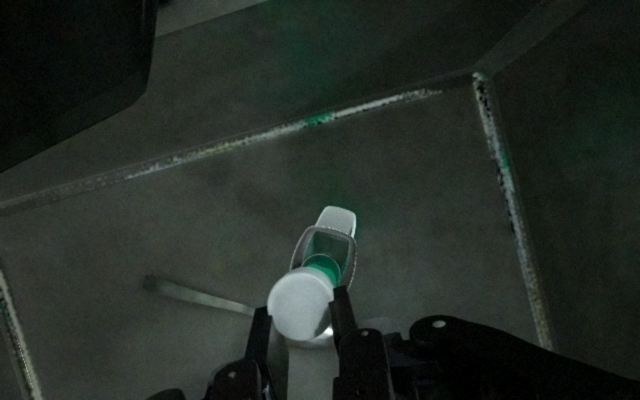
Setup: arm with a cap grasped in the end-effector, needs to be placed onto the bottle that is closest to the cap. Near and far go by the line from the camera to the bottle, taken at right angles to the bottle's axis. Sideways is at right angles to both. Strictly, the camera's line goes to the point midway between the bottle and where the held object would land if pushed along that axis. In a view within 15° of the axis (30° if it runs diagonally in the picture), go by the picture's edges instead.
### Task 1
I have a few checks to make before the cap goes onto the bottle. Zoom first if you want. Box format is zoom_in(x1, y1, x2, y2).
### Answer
zoom_in(210, 170, 380, 340)
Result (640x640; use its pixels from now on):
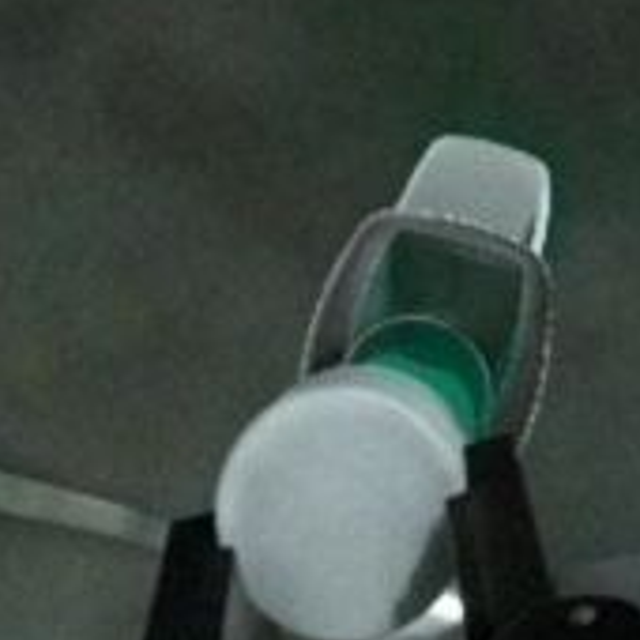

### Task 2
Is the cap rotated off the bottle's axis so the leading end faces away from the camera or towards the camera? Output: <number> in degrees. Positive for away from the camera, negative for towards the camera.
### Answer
+7

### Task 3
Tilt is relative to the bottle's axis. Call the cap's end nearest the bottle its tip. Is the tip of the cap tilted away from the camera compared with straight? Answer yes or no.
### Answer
yes
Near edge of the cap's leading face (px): (404, 372)

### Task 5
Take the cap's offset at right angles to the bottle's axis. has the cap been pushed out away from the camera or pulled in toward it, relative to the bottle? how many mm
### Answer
pulled in toward the camera, 7.0 mm

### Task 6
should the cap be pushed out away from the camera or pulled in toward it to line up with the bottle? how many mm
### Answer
pushed out away from the camera, 7.0 mm
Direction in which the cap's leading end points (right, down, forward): [0.08, 0.04, 1.00]
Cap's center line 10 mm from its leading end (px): (350, 499)
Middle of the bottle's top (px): (403, 423)
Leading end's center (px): (361, 481)
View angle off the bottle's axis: 16°
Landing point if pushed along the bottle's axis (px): (408, 367)
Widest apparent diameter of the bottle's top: 159 px
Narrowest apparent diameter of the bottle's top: 152 px
